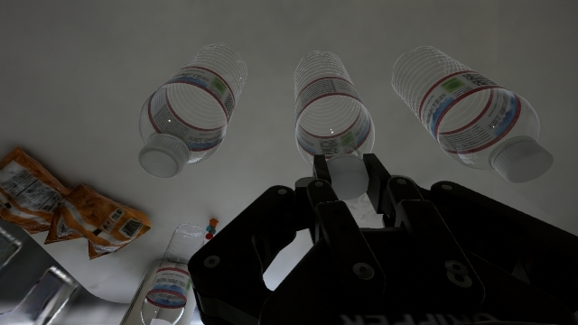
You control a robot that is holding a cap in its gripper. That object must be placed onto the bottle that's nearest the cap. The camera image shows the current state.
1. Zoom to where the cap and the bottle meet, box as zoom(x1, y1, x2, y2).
zoom(310, 90, 410, 190)
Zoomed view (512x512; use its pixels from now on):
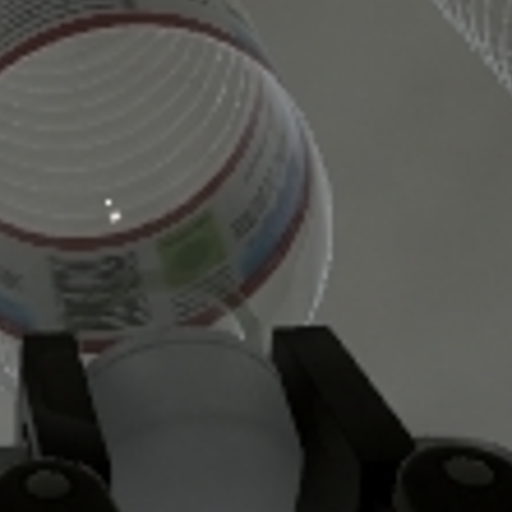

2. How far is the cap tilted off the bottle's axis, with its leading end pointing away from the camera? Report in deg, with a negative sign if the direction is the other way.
-2

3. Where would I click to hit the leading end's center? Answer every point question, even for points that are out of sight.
(170, 413)

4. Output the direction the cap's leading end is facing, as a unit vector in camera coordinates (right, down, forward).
[0.00, -0.64, 0.77]

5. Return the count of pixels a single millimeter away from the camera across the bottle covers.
5.6

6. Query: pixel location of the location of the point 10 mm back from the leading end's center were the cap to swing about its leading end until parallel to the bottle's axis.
(184, 465)

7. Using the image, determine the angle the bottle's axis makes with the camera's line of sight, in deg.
39

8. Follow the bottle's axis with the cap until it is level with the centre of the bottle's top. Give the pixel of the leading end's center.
(151, 336)

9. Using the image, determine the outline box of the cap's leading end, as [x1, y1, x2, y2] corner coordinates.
[60, 326, 283, 490]

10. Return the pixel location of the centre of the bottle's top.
(157, 362)

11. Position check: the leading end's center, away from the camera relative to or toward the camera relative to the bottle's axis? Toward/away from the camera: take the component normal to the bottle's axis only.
Toward

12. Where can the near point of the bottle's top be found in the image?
(135, 277)
